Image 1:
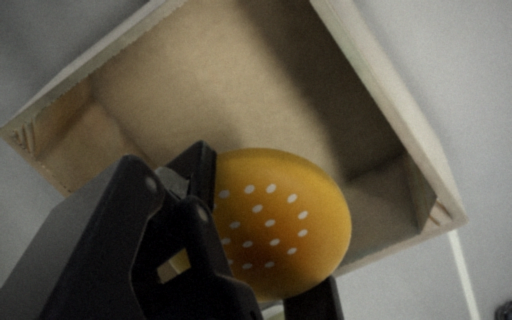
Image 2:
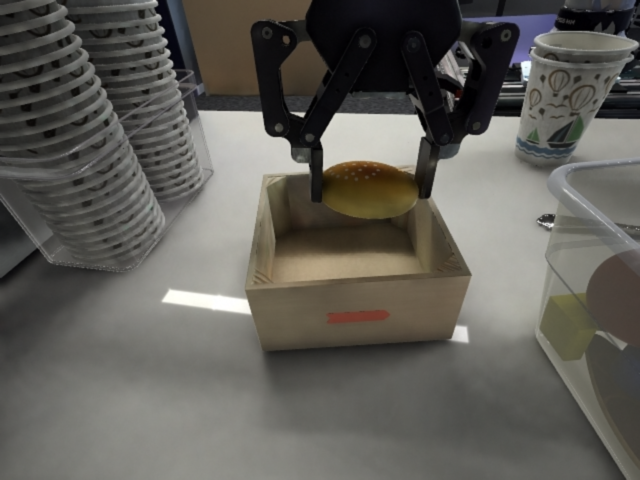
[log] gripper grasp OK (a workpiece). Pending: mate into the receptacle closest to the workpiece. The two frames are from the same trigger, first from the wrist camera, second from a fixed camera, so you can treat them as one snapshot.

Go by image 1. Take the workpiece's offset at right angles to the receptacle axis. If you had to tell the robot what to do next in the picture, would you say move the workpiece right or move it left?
I'd say move it left.
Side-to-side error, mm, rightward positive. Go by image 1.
13.2 mm
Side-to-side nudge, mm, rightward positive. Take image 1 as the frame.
-13.2 mm
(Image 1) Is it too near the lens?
No
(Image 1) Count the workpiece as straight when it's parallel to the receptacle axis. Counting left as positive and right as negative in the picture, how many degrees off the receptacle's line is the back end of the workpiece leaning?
-7°
